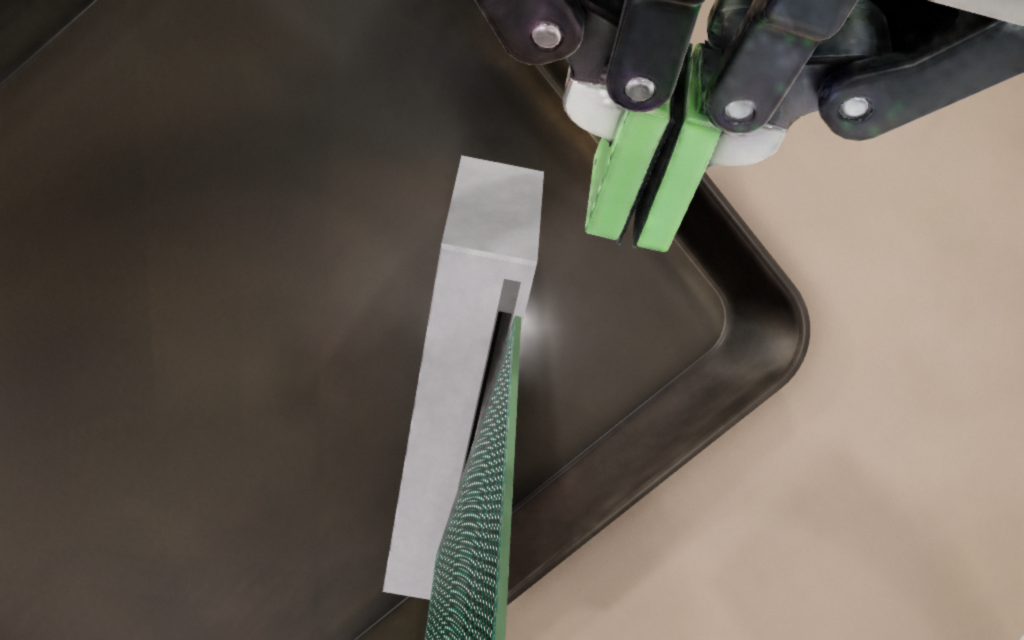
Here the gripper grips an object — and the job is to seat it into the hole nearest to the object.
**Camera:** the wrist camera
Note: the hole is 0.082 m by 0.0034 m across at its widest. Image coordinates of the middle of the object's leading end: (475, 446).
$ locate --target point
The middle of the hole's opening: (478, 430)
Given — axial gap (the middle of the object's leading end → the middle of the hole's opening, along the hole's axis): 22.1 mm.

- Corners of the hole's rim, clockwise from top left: (498, 311), (512, 313), (461, 529), (450, 527)
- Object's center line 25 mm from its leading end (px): (467, 517)
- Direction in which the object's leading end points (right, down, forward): [0.04, -0.54, 0.84]
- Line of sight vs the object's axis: 40°
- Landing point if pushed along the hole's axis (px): (482, 388)
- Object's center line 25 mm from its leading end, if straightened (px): (465, 522)
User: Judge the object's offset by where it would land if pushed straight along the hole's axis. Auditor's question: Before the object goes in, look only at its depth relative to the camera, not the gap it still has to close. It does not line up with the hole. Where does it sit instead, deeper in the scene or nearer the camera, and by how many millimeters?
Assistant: Nearer the camera, 15.0 mm
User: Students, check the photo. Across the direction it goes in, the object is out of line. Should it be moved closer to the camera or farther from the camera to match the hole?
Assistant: Farther
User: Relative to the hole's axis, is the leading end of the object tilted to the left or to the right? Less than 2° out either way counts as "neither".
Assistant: neither
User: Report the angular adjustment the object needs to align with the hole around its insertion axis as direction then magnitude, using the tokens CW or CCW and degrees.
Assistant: CCW 5
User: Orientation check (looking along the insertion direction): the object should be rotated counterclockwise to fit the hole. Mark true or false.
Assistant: True
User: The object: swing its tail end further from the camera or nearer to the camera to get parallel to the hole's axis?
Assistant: Further
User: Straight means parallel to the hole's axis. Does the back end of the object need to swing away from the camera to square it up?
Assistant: Yes
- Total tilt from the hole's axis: 4°
